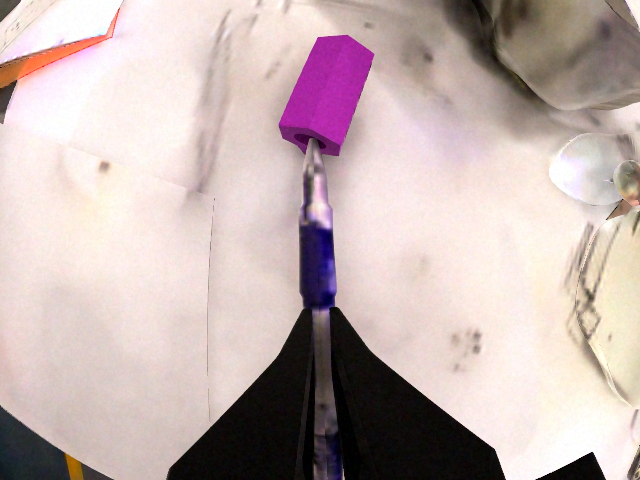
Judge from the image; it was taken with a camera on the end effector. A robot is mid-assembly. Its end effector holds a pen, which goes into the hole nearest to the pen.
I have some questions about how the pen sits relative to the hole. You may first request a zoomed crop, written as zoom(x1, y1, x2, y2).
zoom(200, 80, 370, 250)
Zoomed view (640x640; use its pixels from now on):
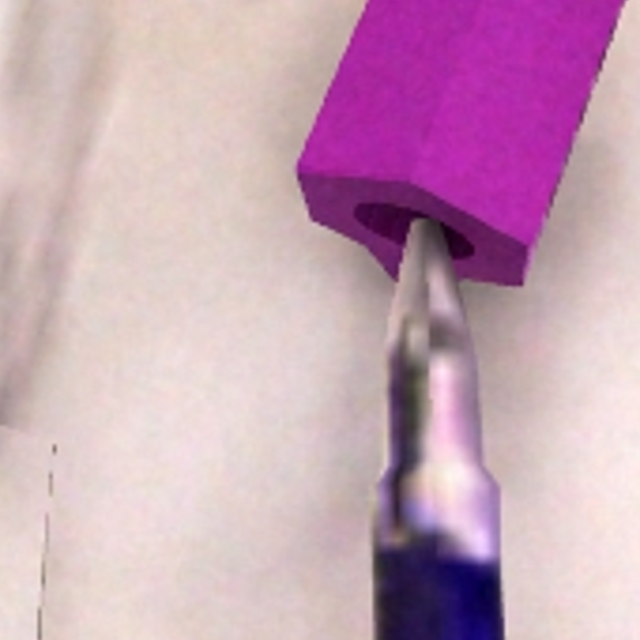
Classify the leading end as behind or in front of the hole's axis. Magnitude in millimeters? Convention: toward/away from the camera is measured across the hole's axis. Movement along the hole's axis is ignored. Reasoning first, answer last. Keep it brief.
Leading end at [425, 222], hole at [413, 231]
Gap along the axis ≈ 0.8 mm
Pushed straight in, it lands at [428, 215]
Its miss has a component of 20.6 px toward the viewer
Scale that way ≈ 3.11 px/mm
Offset = 20.6 / 3.11 = 6.6 mm
Final answer: In front, 6.6 mm
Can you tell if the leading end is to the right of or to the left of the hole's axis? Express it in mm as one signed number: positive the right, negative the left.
+0.8
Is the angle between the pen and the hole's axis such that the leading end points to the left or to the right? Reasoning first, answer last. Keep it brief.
Leading end at [425, 222]
30 mm back along its center line: [437, 529]
If it were straight, that would be at [318, 512]
The difference has a component of 117.3 px to the right
At about 10.75 px/mm, that's 117.3 / 10.75 = 10.9 mm
Its tail end leans asin(10.9 / 30) = 21° that way, so its leading end points to the left
Final answer: Left
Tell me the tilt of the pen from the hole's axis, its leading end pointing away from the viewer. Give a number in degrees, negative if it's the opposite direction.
+4
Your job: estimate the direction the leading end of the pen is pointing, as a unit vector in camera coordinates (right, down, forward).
[-0.04, -1.00, 0.03]
